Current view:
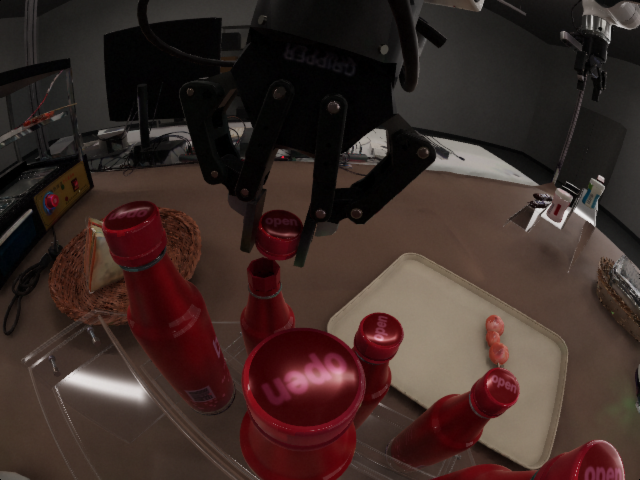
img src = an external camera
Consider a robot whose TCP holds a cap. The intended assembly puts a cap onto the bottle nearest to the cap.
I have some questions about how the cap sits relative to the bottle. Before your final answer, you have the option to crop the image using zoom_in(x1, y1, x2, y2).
zoom_in(230, 170, 350, 290)
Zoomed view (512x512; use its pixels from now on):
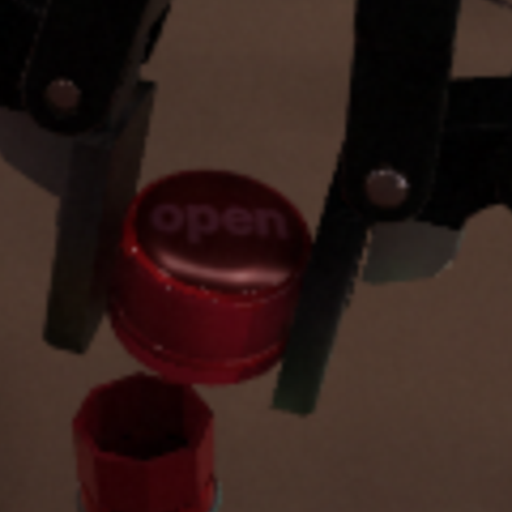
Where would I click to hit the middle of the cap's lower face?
(202, 310)
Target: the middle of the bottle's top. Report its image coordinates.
(142, 417)
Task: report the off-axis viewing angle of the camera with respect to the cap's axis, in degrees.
43°
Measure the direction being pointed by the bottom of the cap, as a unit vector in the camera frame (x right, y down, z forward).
[-0.25, 0.67, 0.70]
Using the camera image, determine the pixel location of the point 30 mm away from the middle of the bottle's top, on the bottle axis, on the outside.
(135, 271)
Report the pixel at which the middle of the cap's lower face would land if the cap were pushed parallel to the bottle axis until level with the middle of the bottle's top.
(204, 438)
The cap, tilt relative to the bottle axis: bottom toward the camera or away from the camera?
away
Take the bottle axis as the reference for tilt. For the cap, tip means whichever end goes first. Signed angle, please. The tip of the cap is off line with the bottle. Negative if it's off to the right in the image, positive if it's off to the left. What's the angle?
8°
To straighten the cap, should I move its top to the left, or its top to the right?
Top to the left
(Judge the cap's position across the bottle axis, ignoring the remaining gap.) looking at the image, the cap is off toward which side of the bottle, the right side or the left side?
the right side
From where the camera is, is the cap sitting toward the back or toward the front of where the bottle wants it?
front
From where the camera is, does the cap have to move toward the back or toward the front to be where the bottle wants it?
back
